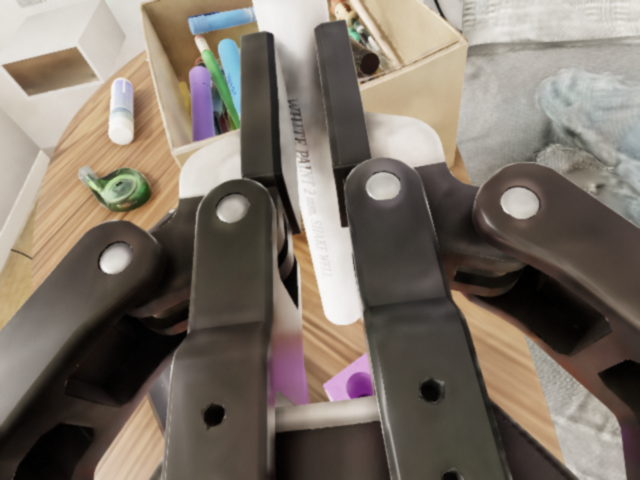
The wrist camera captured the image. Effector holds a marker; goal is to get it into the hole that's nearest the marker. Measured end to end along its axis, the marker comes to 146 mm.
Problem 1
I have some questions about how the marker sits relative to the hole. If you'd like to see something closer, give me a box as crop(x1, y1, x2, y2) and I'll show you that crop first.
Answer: crop(240, 220, 490, 470)
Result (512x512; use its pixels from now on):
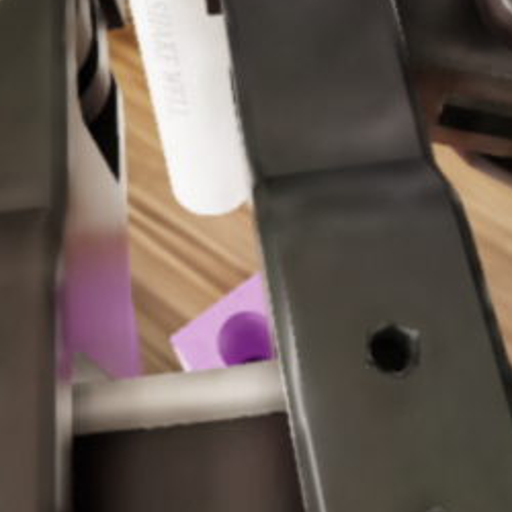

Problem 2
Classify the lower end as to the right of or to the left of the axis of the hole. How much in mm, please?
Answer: right, 1.0 mm

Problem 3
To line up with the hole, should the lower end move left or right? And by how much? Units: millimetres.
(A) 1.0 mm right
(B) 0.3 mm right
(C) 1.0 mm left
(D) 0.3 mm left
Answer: C

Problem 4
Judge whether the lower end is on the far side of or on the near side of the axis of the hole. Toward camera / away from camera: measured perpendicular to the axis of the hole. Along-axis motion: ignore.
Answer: far side

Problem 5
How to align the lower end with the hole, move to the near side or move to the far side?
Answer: near side

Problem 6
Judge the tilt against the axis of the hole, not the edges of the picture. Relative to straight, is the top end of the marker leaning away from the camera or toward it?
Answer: It leans 12 degrees away from the camera.

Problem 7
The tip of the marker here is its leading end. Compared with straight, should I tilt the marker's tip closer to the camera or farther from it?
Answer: Farther from the camera.

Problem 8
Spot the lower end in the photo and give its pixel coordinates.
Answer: (213, 185)

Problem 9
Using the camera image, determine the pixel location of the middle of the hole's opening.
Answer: (248, 343)

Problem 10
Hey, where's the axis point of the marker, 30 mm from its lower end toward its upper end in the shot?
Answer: (190, 54)

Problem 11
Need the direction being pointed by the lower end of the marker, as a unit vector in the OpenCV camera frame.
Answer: [0.15, 0.75, 0.64]

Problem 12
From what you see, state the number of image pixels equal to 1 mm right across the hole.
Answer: 4.2

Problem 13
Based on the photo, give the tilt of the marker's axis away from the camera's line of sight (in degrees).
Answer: 41 degrees

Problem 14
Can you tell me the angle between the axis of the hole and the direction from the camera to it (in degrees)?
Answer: 19 degrees

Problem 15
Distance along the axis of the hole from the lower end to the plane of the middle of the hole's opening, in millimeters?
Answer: 75.7 mm

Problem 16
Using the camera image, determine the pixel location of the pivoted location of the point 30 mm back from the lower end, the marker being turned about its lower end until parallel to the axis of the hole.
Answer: (189, 88)
